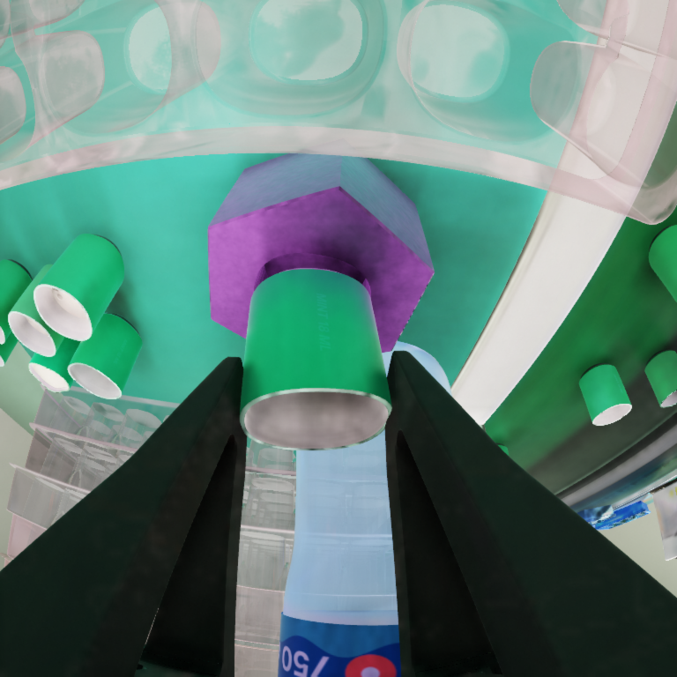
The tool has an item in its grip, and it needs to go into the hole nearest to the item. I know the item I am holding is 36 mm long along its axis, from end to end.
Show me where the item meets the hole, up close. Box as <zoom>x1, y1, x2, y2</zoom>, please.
<zoom>160, 200, 420, 460</zoom>
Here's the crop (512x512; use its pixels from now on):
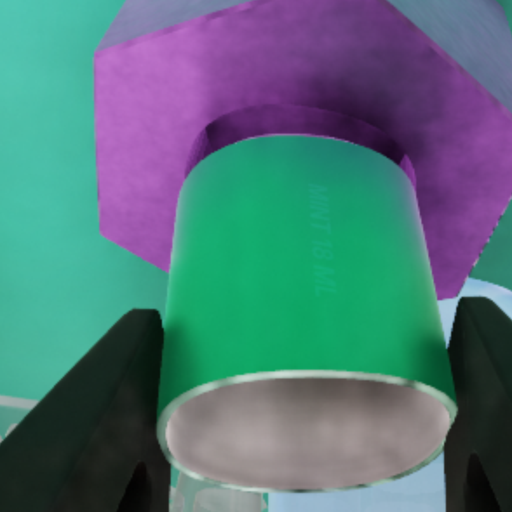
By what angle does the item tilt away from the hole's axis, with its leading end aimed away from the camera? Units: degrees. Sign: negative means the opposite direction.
-0.2
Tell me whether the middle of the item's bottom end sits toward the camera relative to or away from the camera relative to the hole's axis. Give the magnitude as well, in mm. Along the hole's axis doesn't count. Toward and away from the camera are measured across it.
toward, 1.6 mm
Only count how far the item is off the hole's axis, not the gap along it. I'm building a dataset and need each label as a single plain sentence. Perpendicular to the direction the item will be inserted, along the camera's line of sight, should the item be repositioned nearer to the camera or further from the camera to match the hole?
It should be repositioned further from the camera.
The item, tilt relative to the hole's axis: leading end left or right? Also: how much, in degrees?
left, 7.0°
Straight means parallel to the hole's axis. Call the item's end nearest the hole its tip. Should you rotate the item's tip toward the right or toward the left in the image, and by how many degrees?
Toward the right, 7.0°
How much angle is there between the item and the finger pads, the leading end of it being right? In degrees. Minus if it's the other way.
-3.7
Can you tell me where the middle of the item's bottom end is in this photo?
[295, 197]
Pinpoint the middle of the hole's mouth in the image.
[298, 192]
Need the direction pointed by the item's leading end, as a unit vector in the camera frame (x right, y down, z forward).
[-0.08, -0.77, 0.63]
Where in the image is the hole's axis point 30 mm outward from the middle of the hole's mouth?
[275, 380]
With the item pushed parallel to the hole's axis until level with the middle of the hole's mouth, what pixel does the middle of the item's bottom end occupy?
[297, 183]
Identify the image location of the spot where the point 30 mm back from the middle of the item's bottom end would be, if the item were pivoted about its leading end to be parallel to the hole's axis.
[270, 394]
